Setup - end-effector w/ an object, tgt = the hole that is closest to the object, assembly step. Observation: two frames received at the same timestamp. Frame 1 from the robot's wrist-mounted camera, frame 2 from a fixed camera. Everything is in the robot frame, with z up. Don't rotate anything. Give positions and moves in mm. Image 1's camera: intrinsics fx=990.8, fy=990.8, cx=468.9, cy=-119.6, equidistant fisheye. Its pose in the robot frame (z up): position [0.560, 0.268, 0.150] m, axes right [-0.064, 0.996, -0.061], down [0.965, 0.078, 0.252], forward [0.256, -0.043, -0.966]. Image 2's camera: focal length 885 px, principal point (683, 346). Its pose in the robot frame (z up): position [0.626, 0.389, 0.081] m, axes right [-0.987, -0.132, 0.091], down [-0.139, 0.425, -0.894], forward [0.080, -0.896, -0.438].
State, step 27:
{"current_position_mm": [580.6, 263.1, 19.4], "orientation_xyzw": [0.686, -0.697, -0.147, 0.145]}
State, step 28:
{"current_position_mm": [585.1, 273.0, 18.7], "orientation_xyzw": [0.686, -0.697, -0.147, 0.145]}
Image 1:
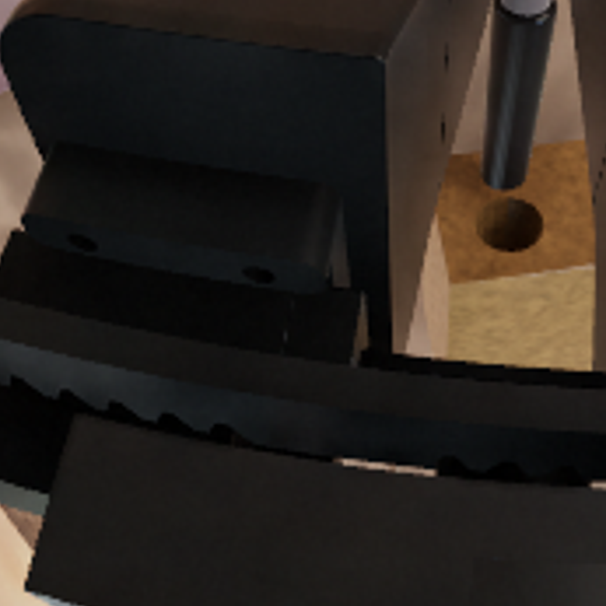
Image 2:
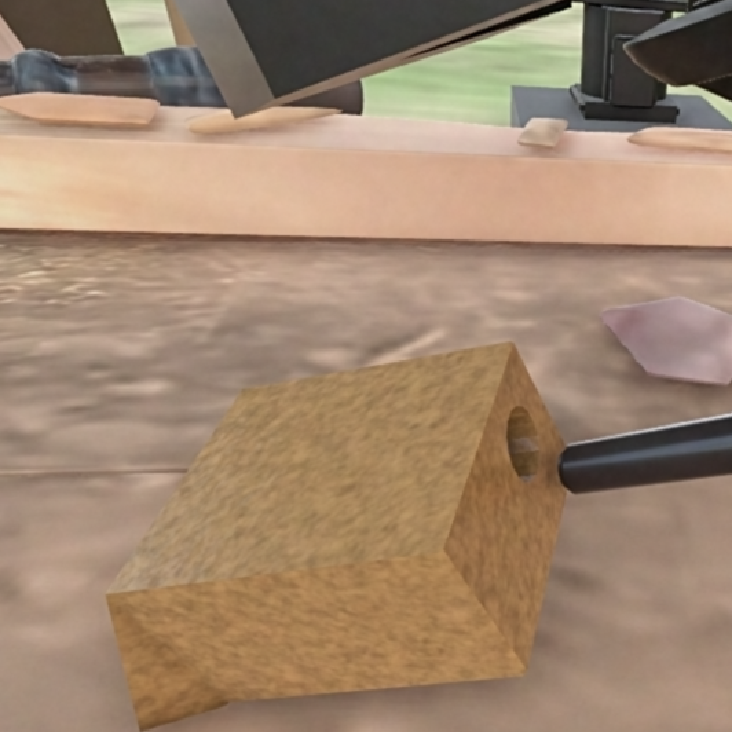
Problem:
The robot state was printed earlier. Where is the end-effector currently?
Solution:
[585.1, 273.0, 18.7]

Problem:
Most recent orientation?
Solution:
[0.686, -0.697, -0.147, 0.145]

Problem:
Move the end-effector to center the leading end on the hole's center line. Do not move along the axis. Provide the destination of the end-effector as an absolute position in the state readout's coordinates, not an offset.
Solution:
[587.4, 274.8, 25.4]

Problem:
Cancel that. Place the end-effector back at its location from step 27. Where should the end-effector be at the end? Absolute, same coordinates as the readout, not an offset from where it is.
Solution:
[580.6, 263.1, 19.4]
